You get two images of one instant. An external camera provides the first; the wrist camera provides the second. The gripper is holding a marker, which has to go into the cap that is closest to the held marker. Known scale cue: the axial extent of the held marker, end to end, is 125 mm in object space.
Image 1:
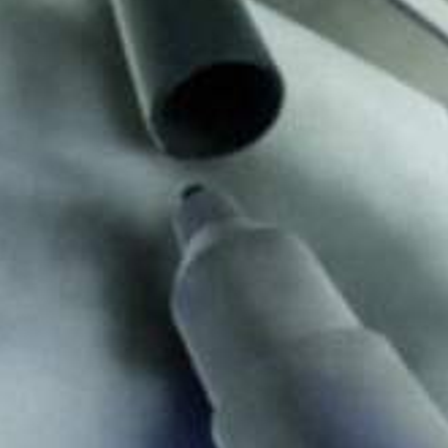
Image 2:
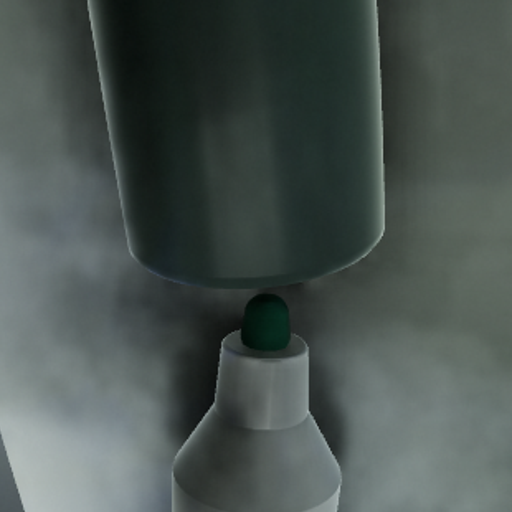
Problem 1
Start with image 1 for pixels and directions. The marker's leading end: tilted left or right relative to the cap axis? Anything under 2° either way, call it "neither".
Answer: left
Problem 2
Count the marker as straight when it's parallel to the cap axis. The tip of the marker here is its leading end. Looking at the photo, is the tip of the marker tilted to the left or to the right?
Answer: To the left.
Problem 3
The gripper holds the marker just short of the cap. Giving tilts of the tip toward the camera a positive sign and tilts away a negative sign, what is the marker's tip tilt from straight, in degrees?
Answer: -10°
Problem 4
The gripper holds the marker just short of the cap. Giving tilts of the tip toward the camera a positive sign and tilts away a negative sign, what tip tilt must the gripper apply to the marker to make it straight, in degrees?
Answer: +10°
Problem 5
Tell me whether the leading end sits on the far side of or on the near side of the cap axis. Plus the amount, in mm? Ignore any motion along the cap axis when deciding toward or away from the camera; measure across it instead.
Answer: far side, 2.3 mm
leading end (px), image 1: x=192, y=191
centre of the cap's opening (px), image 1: x=220, y=111
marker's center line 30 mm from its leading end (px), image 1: x=303, y=394
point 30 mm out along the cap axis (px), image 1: x=308, y=322
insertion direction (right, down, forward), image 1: [-0.36, -0.74, 0.57]
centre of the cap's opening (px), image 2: x=256, y=233
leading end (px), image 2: x=267, y=295
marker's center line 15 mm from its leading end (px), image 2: x=257, y=458
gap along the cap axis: 8.2 mm
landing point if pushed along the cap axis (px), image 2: x=259, y=198
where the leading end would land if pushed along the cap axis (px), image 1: x=176, y=142
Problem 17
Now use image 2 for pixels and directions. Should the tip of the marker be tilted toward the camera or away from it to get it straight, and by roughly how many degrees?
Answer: Toward the camera, 9°
